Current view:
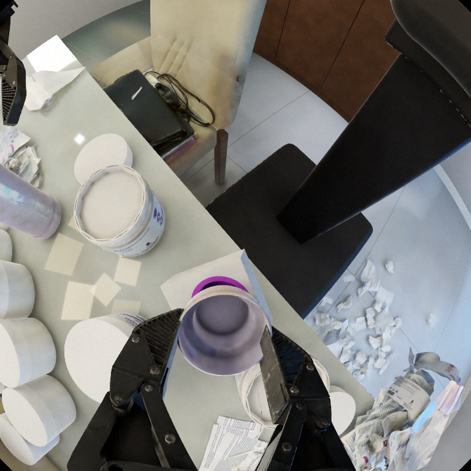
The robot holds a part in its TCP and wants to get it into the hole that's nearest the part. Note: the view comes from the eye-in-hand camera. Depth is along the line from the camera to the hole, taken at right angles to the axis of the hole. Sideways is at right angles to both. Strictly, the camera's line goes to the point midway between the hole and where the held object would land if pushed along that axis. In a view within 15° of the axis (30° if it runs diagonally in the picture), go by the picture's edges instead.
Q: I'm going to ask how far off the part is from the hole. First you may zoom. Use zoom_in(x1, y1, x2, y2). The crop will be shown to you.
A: zoom_in(150, 270, 260, 380)
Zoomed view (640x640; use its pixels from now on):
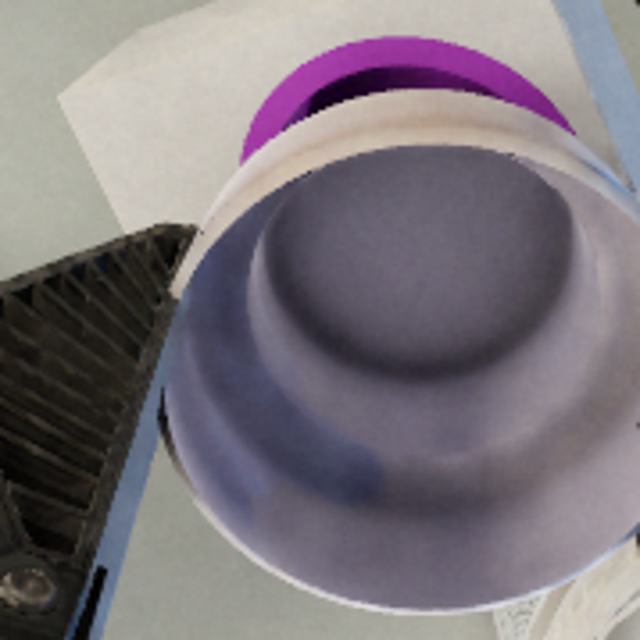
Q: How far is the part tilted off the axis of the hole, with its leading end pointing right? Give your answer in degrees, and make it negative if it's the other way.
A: -8
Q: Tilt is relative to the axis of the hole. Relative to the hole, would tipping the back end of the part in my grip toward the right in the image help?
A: No
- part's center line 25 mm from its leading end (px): [423, 297]
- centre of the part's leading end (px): [417, 238]
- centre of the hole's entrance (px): [413, 206]
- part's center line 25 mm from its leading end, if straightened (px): [384, 321]
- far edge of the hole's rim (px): [366, 321]
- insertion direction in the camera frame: [0.13, -0.15, 0.98]
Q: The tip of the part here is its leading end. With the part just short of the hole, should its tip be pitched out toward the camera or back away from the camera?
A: Out toward the camera
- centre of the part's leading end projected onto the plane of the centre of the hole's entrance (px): [424, 222]
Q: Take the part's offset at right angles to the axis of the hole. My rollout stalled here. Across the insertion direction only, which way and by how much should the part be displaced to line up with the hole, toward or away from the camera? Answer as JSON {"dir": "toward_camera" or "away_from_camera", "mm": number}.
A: {"dir": "toward_camera", "mm": 2.0}
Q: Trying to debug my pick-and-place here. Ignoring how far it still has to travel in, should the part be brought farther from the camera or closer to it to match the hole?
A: Closer
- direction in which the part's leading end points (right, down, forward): [-0.09, 0.00, 1.00]
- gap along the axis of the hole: 5.3 mm
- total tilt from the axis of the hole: 15°
